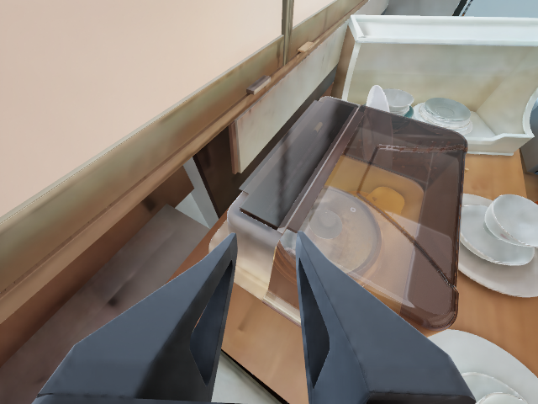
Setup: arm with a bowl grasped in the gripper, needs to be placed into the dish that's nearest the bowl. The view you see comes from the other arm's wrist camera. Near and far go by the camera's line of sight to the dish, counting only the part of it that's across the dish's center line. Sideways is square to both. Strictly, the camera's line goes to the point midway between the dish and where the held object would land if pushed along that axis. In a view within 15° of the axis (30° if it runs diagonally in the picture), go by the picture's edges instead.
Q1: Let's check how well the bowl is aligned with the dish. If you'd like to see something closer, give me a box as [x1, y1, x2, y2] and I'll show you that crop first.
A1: [398, 180, 538, 320]
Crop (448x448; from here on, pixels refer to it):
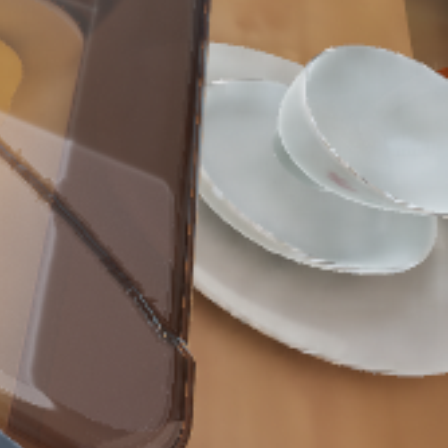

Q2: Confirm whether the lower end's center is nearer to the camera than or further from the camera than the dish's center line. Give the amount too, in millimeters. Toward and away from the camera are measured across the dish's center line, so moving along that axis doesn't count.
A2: Hard to tell from this view: somewhere between 1 mm further and 12 mm further. I'd look again from closer, or from another side.

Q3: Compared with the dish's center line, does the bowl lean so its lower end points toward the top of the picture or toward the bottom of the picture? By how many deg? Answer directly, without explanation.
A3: 7° up

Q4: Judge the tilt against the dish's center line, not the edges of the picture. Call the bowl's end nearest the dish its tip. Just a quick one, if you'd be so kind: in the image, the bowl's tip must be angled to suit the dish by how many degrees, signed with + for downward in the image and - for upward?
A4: +7°

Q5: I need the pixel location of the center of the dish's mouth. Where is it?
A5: (305, 166)

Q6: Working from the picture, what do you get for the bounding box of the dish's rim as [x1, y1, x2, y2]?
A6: [190, 81, 432, 268]

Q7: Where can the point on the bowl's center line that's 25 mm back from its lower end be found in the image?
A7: (347, 143)

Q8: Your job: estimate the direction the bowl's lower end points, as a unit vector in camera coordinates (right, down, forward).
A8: [0.00, 0.46, 0.89]

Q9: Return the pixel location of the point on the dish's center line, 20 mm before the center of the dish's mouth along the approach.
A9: (332, 153)

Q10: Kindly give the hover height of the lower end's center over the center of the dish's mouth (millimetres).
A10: 5

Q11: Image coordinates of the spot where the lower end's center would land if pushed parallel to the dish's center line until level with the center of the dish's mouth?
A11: (304, 159)
